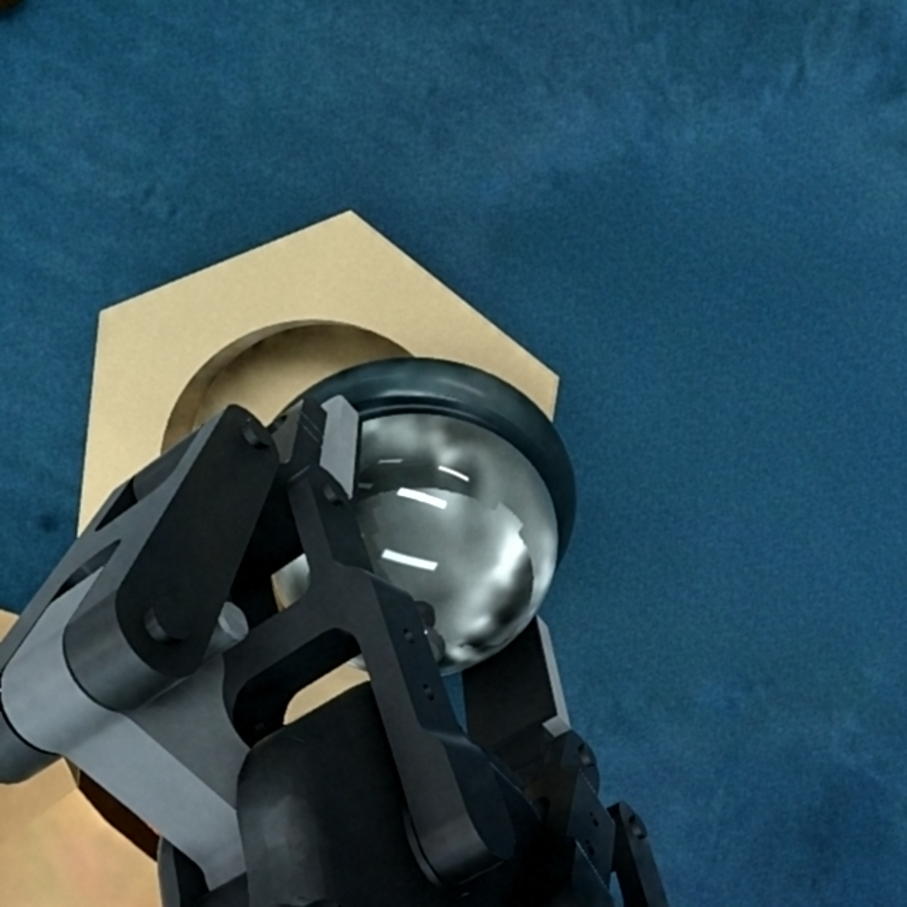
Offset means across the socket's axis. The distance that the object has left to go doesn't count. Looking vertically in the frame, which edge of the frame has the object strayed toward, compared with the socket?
The bottom edge
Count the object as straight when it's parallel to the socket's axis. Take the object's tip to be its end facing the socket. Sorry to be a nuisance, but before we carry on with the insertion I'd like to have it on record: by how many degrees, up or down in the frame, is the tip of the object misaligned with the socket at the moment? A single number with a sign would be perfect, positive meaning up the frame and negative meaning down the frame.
+22.1°
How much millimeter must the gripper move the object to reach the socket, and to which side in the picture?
25.6 mm to the left
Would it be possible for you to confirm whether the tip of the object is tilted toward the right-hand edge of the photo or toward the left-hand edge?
It is tilted toward the left-hand edge.
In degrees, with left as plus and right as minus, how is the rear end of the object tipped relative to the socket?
-1.6°
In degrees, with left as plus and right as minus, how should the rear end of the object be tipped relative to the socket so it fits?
+1.6°
